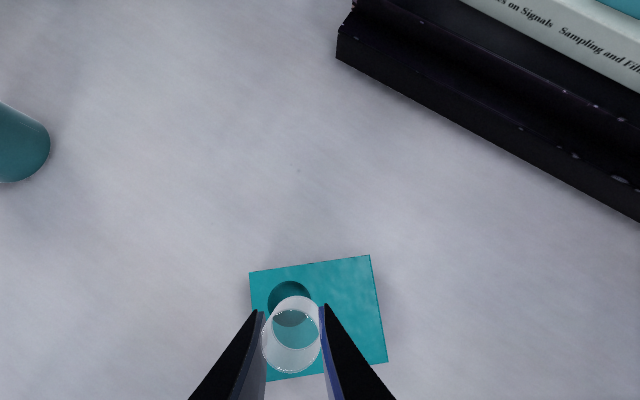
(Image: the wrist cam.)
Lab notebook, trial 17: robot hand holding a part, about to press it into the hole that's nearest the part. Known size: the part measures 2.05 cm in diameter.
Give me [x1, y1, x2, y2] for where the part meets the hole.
[250, 250, 390, 390]
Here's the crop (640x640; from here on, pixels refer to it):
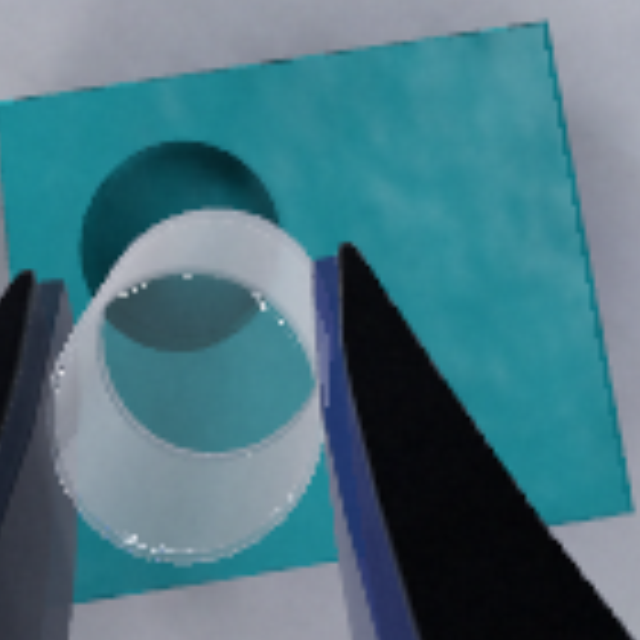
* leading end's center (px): [214, 332]
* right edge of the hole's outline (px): [281, 244]
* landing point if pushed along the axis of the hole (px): [231, 282]
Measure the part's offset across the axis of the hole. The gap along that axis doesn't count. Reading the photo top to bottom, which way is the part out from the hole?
Toward the bottom
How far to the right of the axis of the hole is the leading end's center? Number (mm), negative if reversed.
5.6
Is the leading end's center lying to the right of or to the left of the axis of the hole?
right
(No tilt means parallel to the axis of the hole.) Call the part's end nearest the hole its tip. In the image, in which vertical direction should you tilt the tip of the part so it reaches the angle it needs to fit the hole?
Down
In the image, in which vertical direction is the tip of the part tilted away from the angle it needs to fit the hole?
Up
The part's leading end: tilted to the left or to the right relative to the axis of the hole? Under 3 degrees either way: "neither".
neither
